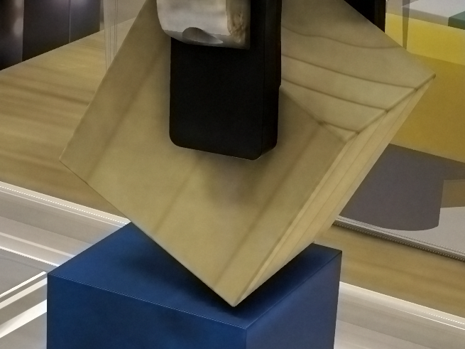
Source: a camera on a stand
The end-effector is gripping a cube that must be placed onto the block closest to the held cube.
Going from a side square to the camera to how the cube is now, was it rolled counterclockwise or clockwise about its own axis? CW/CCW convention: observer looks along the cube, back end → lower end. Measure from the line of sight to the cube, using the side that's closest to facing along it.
clockwise

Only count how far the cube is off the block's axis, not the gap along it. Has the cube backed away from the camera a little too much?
Yes

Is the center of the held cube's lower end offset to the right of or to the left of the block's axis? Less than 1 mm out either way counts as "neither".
neither

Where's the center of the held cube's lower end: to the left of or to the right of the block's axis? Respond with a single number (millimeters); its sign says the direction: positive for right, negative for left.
-1

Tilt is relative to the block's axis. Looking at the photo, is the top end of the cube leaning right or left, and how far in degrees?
Right, 24°

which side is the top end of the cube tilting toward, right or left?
right

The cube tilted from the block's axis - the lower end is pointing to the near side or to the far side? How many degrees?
15° to the far side

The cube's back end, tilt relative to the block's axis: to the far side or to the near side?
near side
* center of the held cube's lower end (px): (198, 196)
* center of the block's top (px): (199, 261)
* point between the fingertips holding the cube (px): (281, 127)
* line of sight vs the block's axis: 66°
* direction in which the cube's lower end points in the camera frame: [-0.46, 0.68, 0.57]
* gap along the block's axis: 16 mm
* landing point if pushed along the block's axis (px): (195, 258)
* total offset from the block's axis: 2 mm
